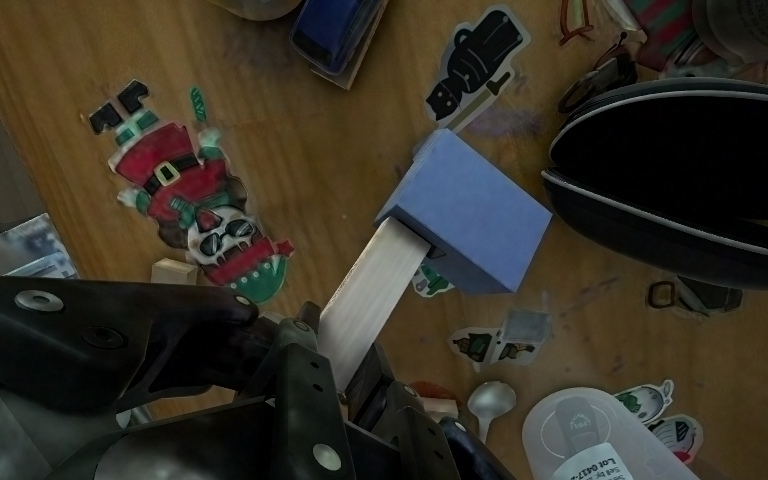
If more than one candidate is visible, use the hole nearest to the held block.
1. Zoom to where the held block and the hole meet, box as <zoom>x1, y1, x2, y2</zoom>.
<zoom>250, 150, 500, 400</zoom>
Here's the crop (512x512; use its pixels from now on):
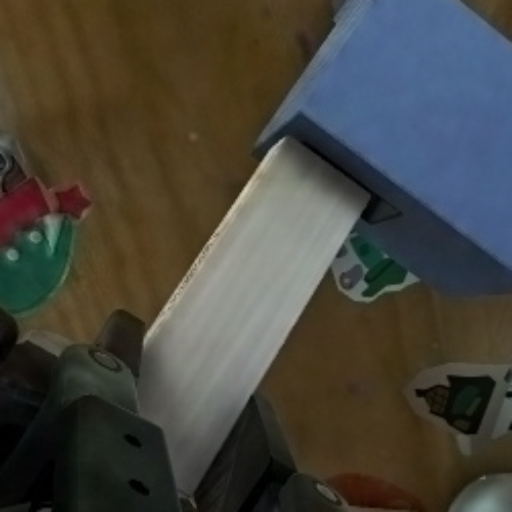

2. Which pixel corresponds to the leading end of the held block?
(320, 170)

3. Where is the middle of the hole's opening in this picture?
(339, 185)

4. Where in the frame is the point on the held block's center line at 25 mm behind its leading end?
(265, 257)

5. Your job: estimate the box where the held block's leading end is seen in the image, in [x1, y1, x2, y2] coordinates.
[270, 132, 373, 204]

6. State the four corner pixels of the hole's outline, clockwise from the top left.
(283, 159), (307, 143), (400, 212), (368, 222)

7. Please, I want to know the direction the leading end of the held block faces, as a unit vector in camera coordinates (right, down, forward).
[0.52, -0.79, 0.31]

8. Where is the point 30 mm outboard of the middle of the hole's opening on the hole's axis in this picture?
(276, 288)

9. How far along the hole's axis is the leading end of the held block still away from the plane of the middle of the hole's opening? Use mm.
1.3 mm

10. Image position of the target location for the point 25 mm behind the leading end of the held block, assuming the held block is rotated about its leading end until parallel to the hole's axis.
(265, 256)

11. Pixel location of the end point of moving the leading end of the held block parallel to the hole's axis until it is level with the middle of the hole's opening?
(323, 166)

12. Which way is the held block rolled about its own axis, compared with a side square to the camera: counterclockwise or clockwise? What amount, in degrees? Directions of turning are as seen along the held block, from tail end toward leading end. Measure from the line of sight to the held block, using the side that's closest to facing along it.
10 deg clockwise

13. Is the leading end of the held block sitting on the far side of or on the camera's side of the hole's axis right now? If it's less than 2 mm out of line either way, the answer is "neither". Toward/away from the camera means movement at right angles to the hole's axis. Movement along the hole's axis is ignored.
Camera's side

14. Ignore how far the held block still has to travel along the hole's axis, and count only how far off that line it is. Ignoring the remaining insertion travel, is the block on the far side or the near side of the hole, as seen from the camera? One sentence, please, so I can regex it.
It is on the near side.

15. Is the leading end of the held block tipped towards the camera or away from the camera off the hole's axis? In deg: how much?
1 deg towards

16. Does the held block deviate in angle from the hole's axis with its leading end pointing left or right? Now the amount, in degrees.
0 deg

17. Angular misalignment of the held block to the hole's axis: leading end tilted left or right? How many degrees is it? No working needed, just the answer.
0 deg
